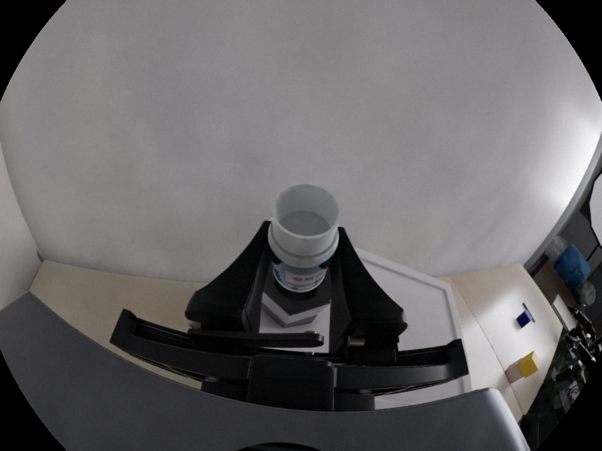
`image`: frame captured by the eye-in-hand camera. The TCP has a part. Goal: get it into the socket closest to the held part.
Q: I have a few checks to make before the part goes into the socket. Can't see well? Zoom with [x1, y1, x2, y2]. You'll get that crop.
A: [230, 200, 370, 340]
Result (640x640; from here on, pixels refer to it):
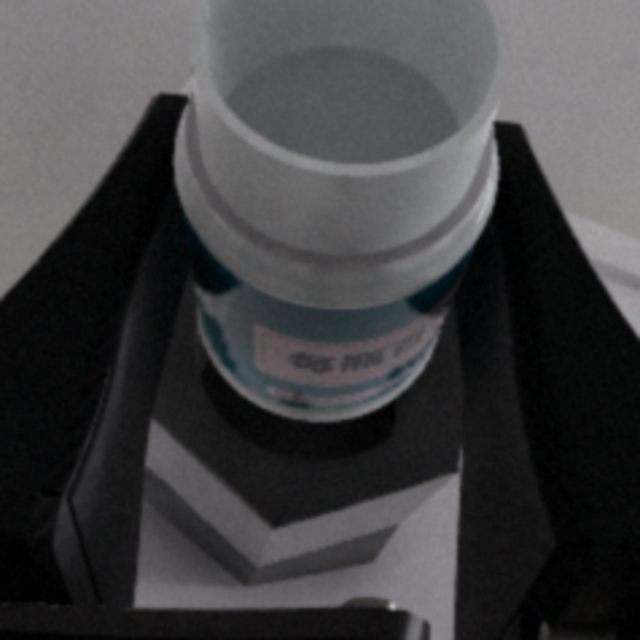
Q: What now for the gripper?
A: Tilt the part's rear end 3° right, pivoting on its leading end. Move the part 2.6 mm away from the camera. Then guide it straight in.
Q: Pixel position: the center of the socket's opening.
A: (314, 344)
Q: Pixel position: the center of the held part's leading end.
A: (318, 309)
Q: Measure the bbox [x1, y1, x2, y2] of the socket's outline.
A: [194, 236, 432, 460]
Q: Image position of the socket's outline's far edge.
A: (345, 241)
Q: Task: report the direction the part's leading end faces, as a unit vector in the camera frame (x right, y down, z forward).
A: [-0.05, 0.54, 0.84]
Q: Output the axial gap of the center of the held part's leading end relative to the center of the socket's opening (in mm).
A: 22.9
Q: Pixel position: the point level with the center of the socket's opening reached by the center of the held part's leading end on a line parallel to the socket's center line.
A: (305, 356)
